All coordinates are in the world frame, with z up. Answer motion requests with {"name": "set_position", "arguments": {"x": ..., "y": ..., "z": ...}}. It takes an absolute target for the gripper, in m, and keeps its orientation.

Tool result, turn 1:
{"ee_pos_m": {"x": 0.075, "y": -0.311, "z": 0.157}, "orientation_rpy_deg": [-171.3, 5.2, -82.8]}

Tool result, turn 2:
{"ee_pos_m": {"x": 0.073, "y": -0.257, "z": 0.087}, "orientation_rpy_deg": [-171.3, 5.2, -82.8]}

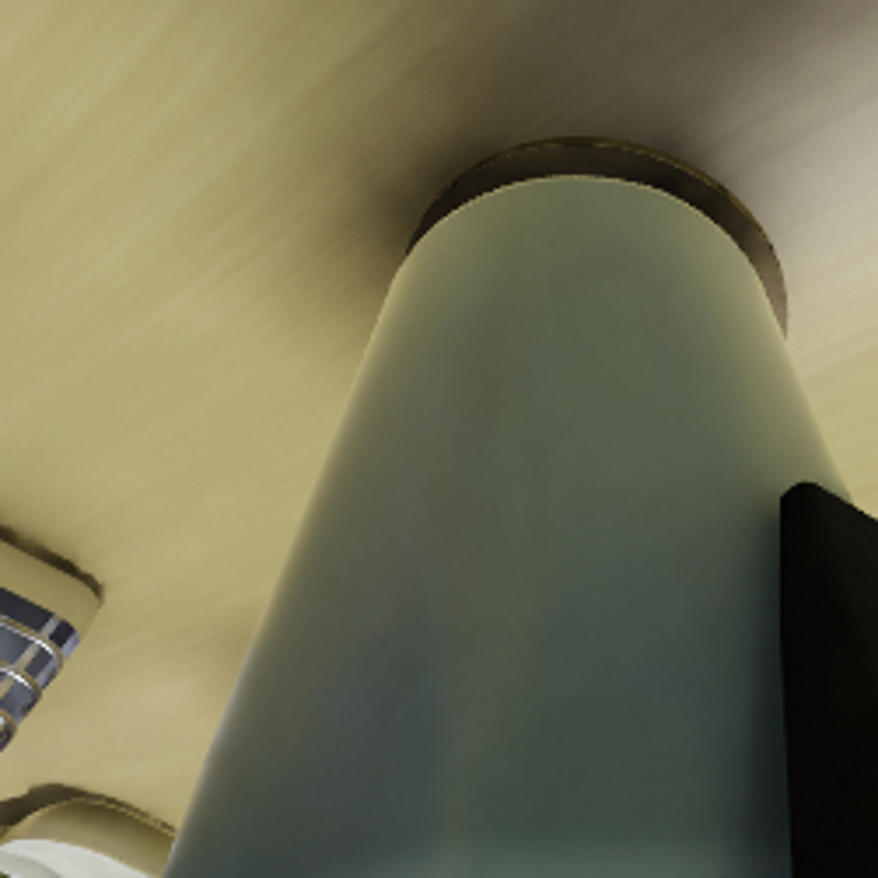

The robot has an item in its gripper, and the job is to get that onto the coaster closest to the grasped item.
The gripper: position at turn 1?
{"x": 0.075, "y": -0.311, "z": 0.157}

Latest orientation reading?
[-171.3, 5.2, -82.8]

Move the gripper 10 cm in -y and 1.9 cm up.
{"name": "set_position", "arguments": {"x": 0.073, "y": -0.357, "z": 0.106}}

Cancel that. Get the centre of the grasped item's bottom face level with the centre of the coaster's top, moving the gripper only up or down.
{"name": "set_position", "arguments": {"x": 0.073, "y": -0.257, "z": 0.074}}
